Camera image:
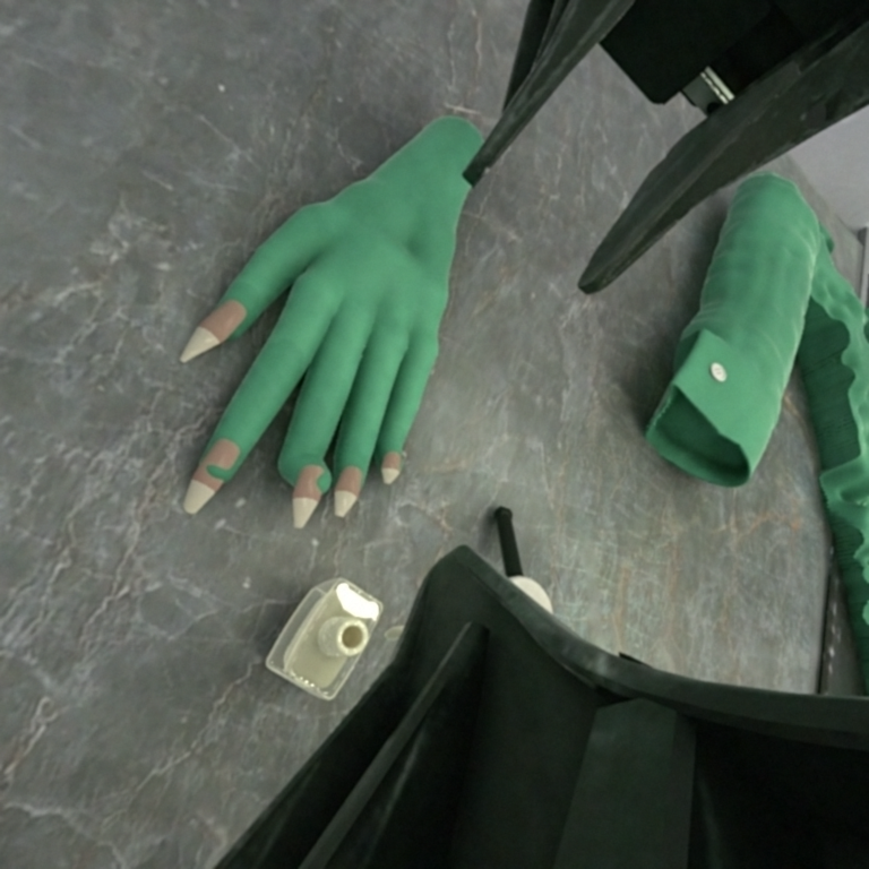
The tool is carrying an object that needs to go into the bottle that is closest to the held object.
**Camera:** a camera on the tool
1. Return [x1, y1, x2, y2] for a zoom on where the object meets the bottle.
[310, 600, 430, 720]
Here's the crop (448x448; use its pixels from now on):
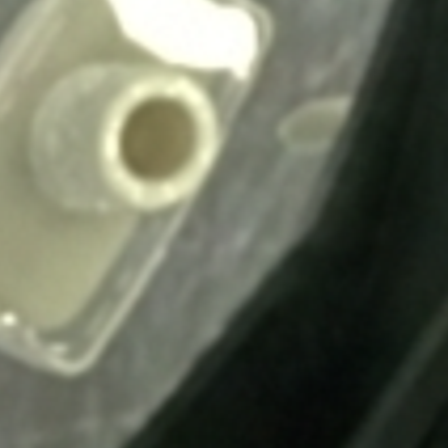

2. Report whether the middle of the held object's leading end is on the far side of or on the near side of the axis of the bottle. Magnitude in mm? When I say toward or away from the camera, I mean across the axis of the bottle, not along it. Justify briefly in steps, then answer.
Leading end at [293, 129], bottle at [158, 138]
Gap along the axis ≈ 22.1 mm
Pushed straight in, it lands at [178, 130]
Its miss has a component of 19.7 px to the far side
Scale that way ≈ 11.16 px/mm
Offset = 19.7 / 11.16 = 1.8 mm
So: 1.8 mm to the far side
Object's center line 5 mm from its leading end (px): [326, 124]
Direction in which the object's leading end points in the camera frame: [-0.55, 0.34, 0.77]
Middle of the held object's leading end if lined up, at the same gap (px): [271, 137]
